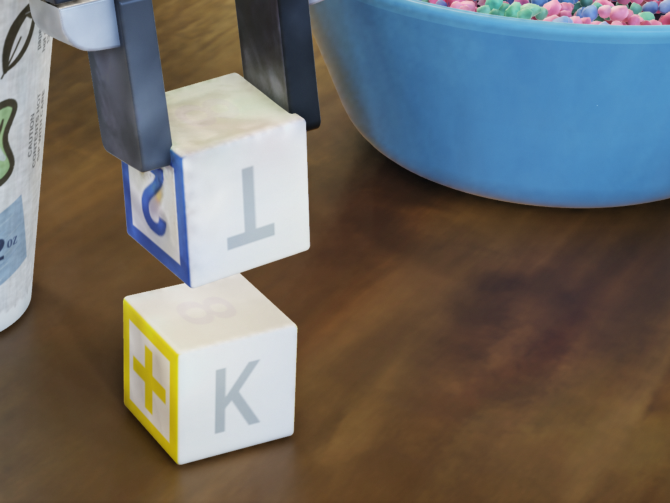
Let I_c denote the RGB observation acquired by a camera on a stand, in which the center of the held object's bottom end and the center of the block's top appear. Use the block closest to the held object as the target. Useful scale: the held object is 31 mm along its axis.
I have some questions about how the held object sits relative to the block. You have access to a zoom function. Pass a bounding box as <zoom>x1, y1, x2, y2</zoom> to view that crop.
<zoom>10, 0, 420, 410</zoom>
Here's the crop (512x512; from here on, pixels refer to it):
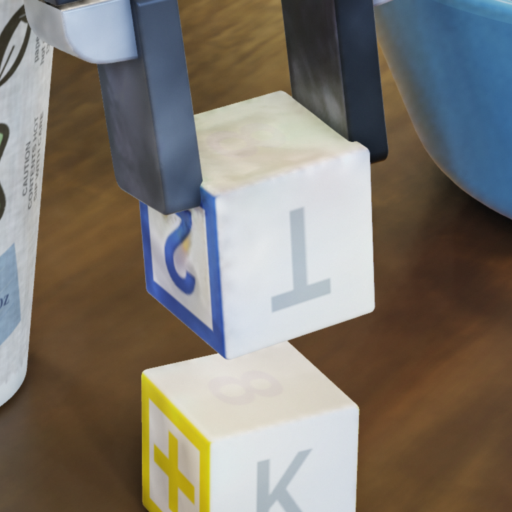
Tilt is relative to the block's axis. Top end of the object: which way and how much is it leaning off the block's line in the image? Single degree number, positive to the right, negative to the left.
-4°
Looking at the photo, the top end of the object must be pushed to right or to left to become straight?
right
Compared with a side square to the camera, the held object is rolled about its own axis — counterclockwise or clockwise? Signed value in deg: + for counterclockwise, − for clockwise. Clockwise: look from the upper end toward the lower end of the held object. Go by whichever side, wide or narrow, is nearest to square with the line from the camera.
28
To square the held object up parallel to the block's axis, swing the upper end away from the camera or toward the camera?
away
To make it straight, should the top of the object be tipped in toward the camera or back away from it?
It should be tipped 2 degrees back away from the camera.
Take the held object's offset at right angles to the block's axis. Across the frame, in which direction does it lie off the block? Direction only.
right
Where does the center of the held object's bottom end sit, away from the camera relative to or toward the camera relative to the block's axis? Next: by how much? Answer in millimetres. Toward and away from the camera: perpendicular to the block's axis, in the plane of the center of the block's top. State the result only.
toward, 2.1 mm
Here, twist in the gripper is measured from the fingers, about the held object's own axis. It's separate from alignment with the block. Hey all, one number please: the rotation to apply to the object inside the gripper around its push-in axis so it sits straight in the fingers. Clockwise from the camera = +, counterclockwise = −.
3°
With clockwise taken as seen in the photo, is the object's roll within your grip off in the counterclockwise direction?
Yes
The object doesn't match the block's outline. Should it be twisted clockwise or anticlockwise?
clockwise
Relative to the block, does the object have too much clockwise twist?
No.
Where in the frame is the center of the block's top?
(249, 386)
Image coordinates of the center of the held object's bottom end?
(259, 302)
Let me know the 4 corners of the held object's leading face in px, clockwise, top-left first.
(143, 293), (290, 246), (378, 312), (226, 364)
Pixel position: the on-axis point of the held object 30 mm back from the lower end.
(250, 146)
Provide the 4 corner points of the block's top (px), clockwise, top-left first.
(138, 368), (285, 335), (362, 405), (209, 442)
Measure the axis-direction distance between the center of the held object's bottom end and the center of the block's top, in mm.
17.7 mm
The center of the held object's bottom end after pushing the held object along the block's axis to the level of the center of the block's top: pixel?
(258, 392)
